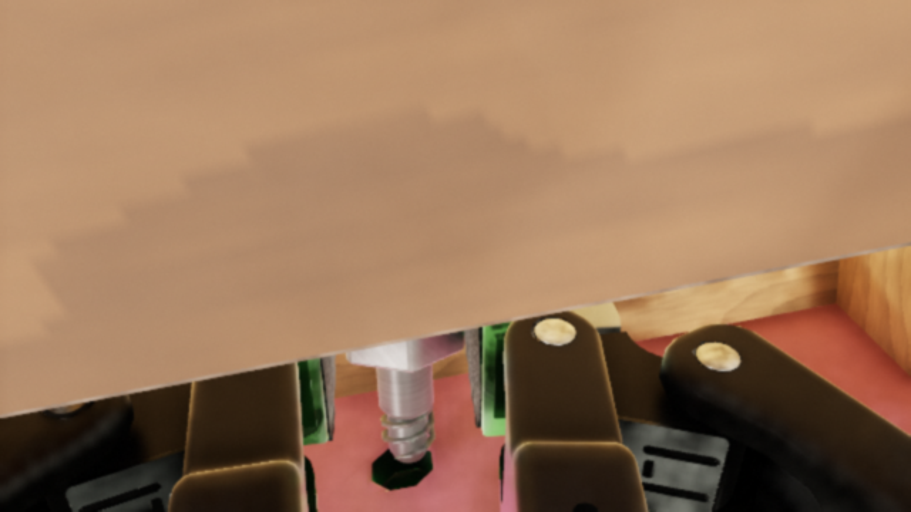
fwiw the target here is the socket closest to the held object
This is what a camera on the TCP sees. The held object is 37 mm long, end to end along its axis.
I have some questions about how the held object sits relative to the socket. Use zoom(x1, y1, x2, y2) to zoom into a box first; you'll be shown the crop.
zoom(320, 282, 550, 512)
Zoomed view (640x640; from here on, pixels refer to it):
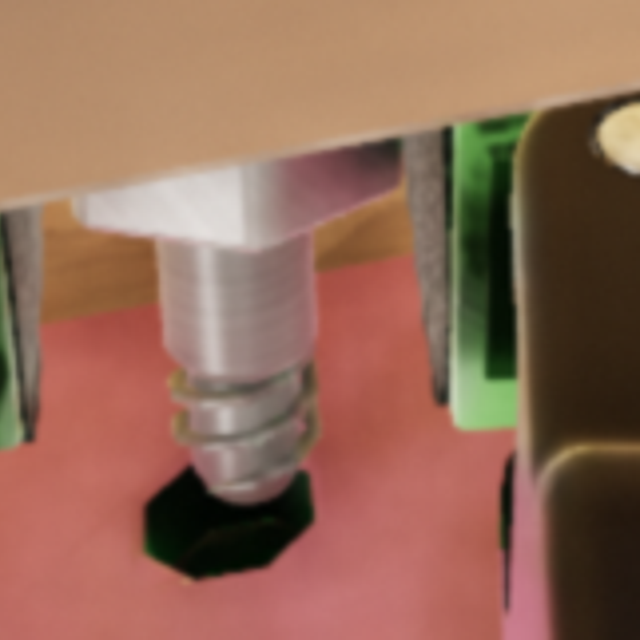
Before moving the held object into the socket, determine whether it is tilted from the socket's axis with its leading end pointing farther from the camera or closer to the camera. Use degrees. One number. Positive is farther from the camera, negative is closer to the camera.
-5.7
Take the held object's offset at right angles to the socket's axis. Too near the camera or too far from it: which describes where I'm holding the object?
Too near the camera.
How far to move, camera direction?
0.7 mm away from the camera.
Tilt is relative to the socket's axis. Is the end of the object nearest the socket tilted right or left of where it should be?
left
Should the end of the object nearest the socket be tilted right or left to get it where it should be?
right
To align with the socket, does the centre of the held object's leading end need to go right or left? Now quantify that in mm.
1.9 mm left
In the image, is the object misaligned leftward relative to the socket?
No
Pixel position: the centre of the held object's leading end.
(249, 482)
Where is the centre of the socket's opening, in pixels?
(226, 504)
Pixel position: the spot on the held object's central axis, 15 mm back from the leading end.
(237, 284)
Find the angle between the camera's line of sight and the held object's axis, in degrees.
54.9
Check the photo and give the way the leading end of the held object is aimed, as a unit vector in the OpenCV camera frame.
[0.03, 0.93, 0.36]
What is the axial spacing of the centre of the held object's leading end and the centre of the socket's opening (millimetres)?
1.9
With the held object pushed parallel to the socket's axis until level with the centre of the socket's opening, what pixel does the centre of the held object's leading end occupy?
(255, 504)
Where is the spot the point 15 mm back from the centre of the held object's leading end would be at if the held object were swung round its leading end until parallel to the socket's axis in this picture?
(205, 304)
